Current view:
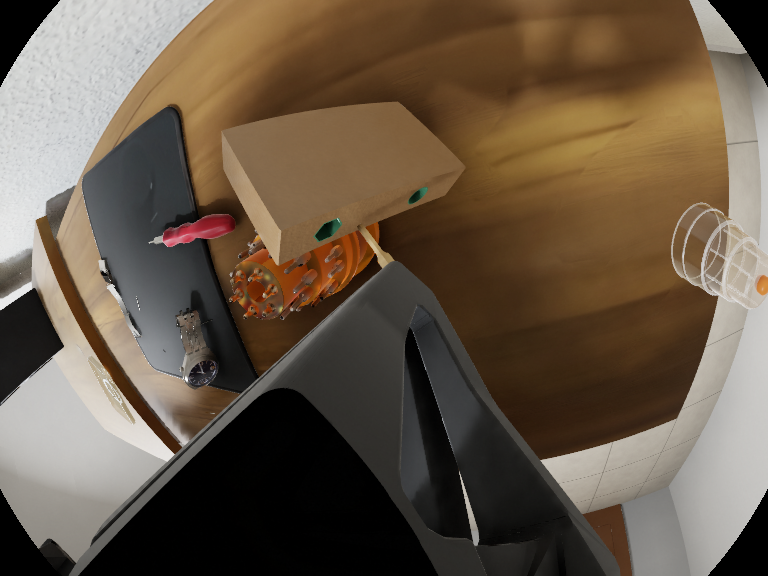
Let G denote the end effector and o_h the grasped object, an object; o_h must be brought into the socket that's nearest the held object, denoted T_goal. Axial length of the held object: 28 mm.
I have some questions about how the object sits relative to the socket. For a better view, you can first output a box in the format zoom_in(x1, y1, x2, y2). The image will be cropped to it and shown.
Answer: zoom_in(280, 140, 420, 280)
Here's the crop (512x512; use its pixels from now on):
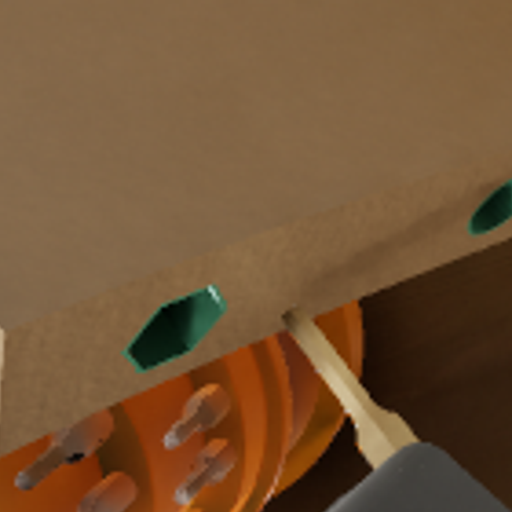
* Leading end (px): (287, 308)
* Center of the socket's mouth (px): (176, 329)
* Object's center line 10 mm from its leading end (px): (370, 420)
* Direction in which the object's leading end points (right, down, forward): [-0.59, -0.81, 0.00]
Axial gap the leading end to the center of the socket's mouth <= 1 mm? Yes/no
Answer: Yes
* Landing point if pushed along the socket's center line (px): (283, 303)
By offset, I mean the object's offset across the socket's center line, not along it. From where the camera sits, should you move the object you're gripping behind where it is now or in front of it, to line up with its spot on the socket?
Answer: In front
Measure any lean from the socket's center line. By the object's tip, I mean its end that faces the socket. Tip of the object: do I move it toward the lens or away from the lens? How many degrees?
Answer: Away from the lens, 9°
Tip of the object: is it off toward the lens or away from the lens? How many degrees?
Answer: Toward the lens, 9°
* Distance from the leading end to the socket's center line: 10 mm
